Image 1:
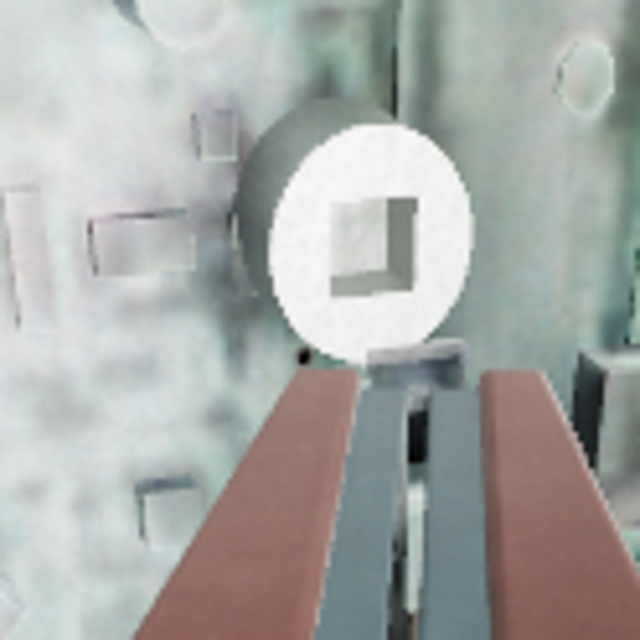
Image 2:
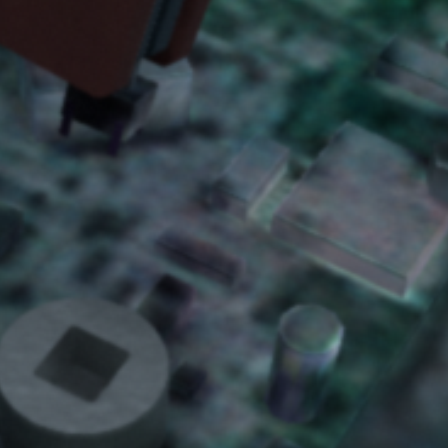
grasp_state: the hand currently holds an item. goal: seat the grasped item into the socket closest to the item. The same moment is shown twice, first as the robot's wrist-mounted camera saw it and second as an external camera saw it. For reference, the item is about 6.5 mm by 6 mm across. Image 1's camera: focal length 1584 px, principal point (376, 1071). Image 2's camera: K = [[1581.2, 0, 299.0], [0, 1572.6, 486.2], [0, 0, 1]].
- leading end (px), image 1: (421, 384)
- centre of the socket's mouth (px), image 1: (373, 248)
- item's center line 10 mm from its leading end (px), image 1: (418, 434)
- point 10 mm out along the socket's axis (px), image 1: (422, 284)
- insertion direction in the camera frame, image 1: [-0.36, -0.62, 0.69]
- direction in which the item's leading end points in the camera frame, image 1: [0.04, -0.64, 0.77]
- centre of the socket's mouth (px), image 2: (82, 363)
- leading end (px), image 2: (100, 133)
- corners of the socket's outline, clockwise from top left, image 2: (72, 323), (132, 353), (92, 404), (31, 373)
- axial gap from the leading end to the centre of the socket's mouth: 24.8 mm
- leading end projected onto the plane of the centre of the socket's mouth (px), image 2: (100, 314)
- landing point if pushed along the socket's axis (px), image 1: (299, 280)
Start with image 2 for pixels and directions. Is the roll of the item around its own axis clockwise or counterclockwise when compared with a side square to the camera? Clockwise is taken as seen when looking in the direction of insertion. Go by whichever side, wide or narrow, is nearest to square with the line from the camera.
clockwise
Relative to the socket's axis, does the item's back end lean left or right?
right
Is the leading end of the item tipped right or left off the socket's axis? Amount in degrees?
14° left
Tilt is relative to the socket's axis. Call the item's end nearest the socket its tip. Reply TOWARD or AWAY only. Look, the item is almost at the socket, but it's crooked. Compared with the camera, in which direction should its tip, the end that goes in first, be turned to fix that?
AWAY
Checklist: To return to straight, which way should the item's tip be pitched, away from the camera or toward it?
The tip should be pitched 19° away from the camera.
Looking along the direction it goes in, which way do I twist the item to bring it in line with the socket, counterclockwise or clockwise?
Twist it 8° clockwise.
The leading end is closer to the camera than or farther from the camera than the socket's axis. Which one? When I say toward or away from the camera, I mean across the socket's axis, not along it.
farther
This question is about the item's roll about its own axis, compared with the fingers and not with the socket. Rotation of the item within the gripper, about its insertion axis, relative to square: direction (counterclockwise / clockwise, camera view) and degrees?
counterclockwise, 8°
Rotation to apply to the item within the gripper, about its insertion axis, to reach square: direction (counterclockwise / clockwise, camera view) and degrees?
clockwise, 8°
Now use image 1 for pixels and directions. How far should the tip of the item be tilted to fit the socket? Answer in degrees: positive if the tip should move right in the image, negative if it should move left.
-24°
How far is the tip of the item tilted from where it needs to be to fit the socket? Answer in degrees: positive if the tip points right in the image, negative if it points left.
+24°
